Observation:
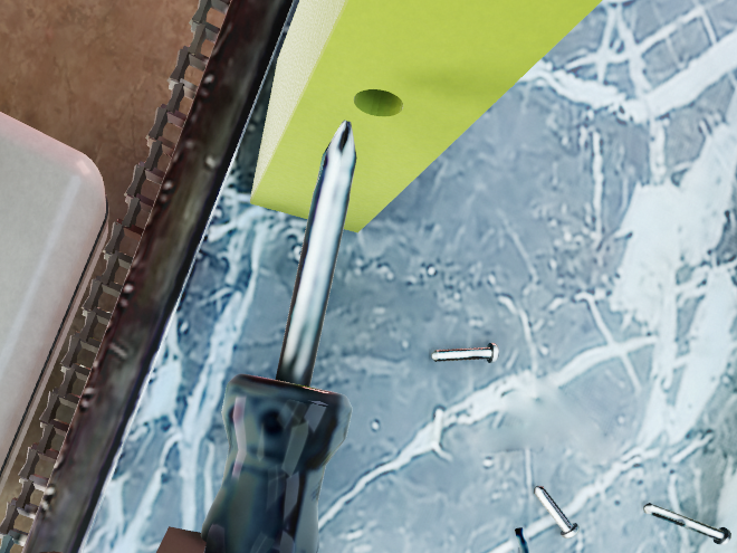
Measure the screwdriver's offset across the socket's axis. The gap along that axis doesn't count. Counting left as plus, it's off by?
4.3 mm

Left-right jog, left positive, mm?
-4.3 mm

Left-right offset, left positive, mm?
4.3 mm

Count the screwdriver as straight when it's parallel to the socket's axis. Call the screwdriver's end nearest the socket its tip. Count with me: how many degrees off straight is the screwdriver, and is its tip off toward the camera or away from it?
7 degrees, toward the camera.

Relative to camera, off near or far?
Near
